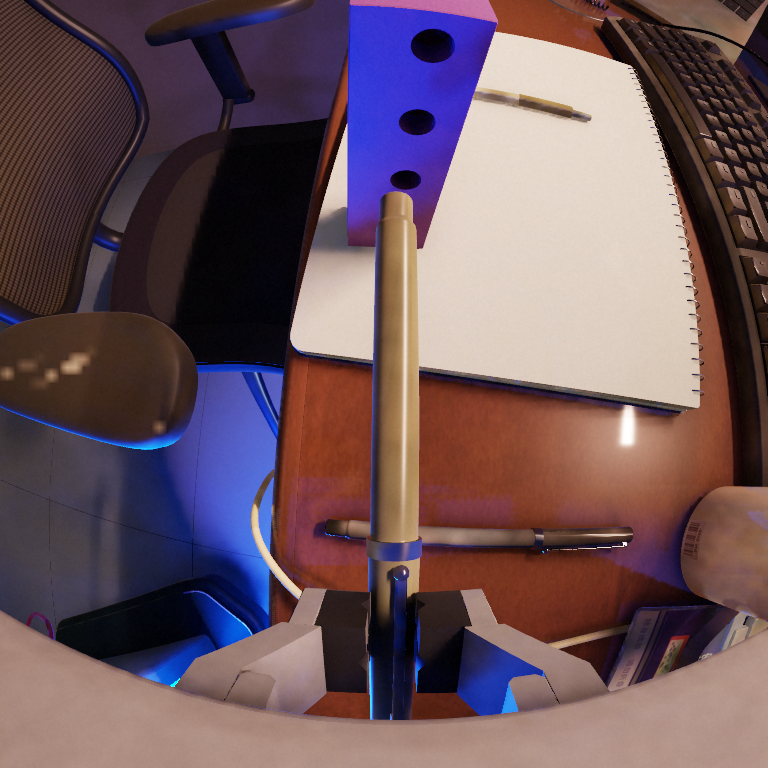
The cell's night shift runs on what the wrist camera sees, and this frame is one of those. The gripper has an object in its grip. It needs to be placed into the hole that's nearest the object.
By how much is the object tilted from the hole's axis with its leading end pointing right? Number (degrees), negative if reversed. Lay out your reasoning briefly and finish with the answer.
Leading end at (396, 200)
50 mm back along its center line: (395, 378)
If it were straight, that would be at (396, 378)
The difference has a component of 0.6 px left
At about 4.38 px/mm, that's 0.6 / 4.38 = 0.1 mm
Its rear end leans asin(0.1 / 50) = 0° that way
Answer: 0
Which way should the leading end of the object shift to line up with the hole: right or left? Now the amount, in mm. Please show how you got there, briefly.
Leading end at (396, 200), hole at (417, 122)
Gap along the axis ≈ 33.4 mm
Pushed straight in, it lands at (395, 123)
Its miss has a component of 22.0 px left
Scale that way ≈ 3.14 px/mm
Offset = 22.0 / 3.14 = 7.0 mm
Answer: Right, 7.0 mm
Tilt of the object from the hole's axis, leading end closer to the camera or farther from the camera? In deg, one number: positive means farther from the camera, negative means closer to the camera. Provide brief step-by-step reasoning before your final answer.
Leading end at (396, 200)
50 mm back along its center line: (395, 378)
If it were straight, that would be at (396, 378)
The difference has a component of 0.3 px closer to the camera
At about 0.93 px/mm, that's 0.3 / 0.93 = 0.3 mm
Its rear end leans asin(0.3 / 50) = 0° that way
Answer: 0
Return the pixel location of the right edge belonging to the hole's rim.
(435, 122)
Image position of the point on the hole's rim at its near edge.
(417, 109)
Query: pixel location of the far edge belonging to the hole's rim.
(417, 135)
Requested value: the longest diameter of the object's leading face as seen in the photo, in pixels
33 px
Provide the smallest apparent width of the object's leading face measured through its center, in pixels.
20 px
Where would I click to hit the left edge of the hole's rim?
(398, 123)
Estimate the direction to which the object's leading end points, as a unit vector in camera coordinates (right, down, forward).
[0.01, -0.98, 0.20]
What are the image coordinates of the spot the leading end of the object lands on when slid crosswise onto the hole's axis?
(421, 199)
